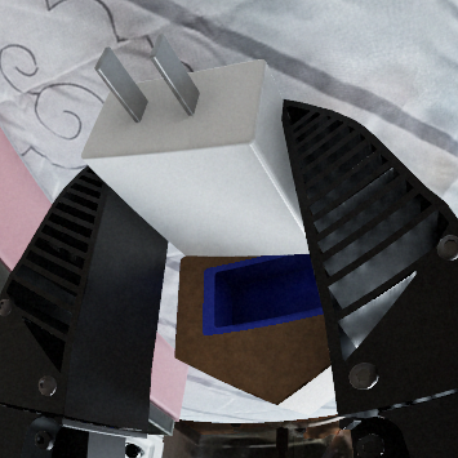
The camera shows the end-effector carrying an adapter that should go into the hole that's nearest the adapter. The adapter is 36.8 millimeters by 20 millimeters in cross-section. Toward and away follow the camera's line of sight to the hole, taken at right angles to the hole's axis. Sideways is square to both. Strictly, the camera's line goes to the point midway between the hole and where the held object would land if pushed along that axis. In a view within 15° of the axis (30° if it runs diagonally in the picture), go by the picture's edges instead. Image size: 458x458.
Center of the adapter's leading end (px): (252, 223)
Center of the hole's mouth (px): (268, 288)
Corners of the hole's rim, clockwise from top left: (214, 272), (321, 246), (331, 304), (214, 328)
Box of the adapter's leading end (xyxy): [184, 184, 322, 257]
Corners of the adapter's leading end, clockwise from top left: (198, 195), (322, 184), (319, 254), (184, 257)
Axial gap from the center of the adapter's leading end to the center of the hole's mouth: 32.2 mm
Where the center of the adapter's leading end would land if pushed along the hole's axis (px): (292, 271)
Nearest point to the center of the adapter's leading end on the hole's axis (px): (224, 244)
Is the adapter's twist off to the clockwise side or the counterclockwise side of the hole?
clockwise
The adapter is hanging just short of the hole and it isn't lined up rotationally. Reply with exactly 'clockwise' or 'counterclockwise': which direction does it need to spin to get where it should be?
counterclockwise
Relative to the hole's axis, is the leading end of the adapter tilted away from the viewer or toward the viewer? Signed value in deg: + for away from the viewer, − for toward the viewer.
5
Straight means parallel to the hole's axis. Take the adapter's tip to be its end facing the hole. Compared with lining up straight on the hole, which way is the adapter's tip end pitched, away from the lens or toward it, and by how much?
Away from the lens, 5°
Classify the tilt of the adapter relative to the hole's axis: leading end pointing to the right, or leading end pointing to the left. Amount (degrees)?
0°
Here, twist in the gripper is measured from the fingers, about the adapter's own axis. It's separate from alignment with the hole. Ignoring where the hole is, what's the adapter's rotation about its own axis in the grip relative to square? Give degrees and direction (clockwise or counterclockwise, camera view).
10° clockwise
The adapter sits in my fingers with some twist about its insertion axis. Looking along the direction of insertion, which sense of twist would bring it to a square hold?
Counterclockwise
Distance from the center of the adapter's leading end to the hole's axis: 9.5 mm
